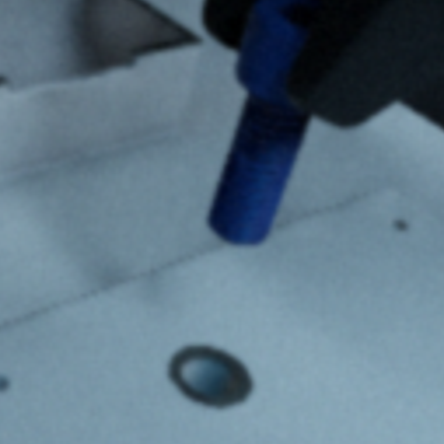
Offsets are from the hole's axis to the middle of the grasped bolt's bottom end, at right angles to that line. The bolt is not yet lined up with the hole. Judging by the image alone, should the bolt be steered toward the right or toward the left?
Toward the right
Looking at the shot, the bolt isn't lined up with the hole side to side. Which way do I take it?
Right
